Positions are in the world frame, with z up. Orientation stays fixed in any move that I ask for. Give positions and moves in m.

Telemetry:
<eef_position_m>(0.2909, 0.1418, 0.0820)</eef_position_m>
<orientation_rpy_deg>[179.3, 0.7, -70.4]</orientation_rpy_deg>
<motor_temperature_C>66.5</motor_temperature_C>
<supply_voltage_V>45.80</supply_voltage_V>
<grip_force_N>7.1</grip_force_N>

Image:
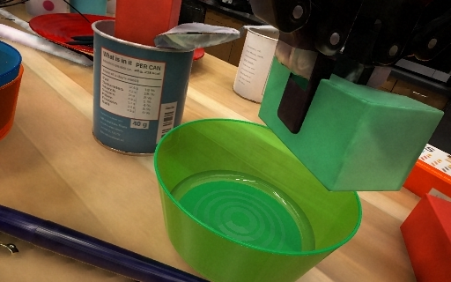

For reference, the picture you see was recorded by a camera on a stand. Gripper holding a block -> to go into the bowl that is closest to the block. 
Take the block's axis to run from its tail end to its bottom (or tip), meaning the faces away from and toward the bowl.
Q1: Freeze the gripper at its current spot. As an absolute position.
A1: (0.2909, 0.1418, 0.0820)
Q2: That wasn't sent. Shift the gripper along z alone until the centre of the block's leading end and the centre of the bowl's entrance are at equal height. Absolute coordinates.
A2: (0.2909, 0.1418, 0.0570)
